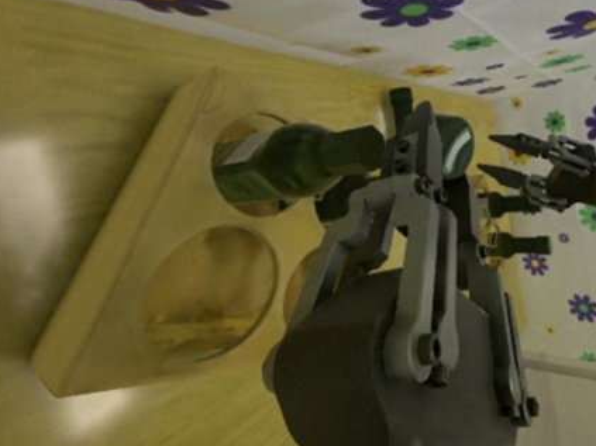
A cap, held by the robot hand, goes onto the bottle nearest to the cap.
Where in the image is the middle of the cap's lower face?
(415, 140)
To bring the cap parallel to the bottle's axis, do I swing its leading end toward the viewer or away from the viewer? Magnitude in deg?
Toward, 15°
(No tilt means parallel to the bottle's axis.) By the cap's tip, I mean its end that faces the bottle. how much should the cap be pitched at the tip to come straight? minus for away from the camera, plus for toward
+15°
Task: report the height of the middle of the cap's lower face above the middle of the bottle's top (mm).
22 mm
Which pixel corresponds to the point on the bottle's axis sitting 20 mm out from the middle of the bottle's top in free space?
(402, 142)
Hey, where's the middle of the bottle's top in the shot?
(371, 147)
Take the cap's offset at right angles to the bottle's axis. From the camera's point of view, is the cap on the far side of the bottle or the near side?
The far side
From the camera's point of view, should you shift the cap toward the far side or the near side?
The near side
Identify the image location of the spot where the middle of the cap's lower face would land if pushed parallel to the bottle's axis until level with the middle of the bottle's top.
(382, 146)
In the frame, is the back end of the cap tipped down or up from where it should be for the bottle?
down
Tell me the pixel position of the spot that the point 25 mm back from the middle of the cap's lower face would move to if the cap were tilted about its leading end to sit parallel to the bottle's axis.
(457, 133)
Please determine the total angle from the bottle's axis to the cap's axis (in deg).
20°
